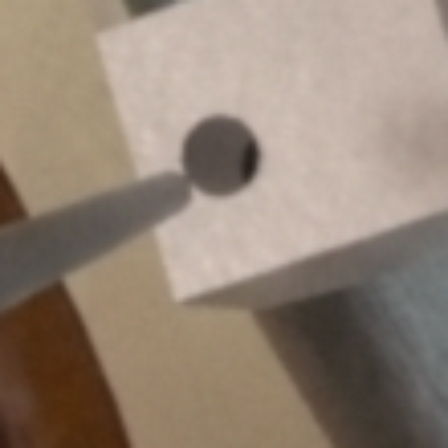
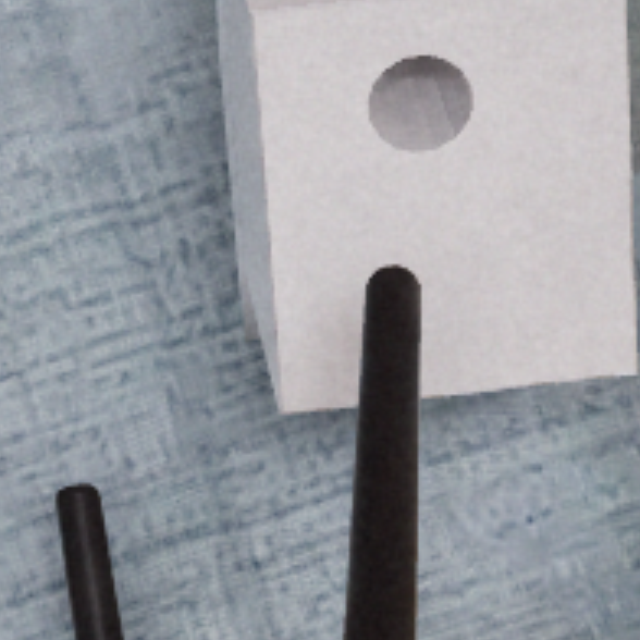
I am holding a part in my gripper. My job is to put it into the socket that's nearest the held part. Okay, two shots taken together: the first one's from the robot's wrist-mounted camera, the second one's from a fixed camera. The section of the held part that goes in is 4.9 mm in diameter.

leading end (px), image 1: (171, 191)
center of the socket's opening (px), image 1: (220, 156)
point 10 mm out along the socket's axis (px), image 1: (190, 150)
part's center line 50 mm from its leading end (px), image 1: (88, 228)
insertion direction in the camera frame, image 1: [0.39, 0.15, 0.91]
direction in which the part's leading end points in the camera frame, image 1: [0.21, 0.04, 0.98]
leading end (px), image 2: (393, 282)
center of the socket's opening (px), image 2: (420, 103)
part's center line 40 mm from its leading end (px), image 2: (381, 601)
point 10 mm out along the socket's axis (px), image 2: (437, 154)
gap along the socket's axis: 28 mm
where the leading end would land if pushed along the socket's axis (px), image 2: (348, 135)
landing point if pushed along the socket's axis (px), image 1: (254, 204)
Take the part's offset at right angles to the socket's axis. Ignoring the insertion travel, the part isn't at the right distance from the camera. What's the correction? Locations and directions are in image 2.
Bring it closer to the camera.
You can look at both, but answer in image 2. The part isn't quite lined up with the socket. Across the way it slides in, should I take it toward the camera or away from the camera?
toward
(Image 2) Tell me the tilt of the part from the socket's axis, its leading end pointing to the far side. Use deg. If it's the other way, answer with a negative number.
-6
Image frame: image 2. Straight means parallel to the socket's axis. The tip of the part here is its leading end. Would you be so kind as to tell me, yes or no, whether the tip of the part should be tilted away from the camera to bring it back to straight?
Yes
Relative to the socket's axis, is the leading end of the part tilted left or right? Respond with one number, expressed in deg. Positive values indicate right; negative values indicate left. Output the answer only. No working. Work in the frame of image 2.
11
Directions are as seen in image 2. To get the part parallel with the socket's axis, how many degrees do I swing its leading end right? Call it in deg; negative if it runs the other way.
-11
